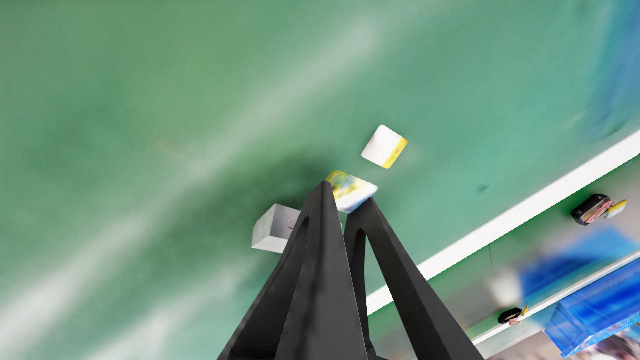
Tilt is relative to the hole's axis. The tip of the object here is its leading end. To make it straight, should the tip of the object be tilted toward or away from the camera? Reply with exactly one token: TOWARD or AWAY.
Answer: AWAY
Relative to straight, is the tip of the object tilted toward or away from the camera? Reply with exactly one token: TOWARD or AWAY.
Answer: TOWARD
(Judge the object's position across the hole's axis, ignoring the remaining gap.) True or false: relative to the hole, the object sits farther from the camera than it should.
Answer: True
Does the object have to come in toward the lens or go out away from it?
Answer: in
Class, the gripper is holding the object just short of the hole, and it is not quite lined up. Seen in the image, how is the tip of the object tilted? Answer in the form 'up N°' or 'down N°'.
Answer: down 11°
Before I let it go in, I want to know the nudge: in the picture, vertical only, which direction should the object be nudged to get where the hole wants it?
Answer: Down
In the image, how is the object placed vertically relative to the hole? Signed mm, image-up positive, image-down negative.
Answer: +4.1 mm
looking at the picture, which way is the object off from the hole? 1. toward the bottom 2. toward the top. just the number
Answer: 2
